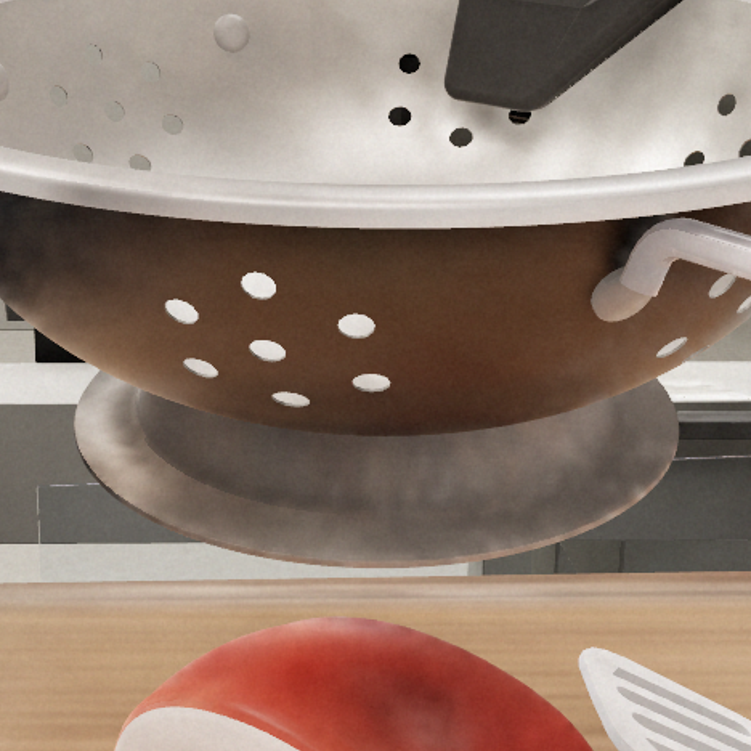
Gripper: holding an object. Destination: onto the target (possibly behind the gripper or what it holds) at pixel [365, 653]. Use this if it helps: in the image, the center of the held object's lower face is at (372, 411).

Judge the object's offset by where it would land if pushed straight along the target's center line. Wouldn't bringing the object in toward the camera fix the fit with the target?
No
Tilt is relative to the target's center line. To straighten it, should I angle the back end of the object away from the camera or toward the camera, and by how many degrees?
Away from the camera, 9 degrees
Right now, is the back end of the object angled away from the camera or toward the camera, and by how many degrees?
Toward the camera, 9 degrees
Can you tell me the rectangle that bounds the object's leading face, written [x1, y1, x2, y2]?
[74, 299, 676, 572]
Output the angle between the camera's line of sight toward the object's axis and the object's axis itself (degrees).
64
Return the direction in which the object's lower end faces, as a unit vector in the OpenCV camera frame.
[0.01, 0.90, 0.44]
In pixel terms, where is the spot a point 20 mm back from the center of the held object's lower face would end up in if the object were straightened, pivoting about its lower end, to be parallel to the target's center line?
(377, 215)
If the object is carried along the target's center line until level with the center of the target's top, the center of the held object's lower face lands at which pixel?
(366, 663)
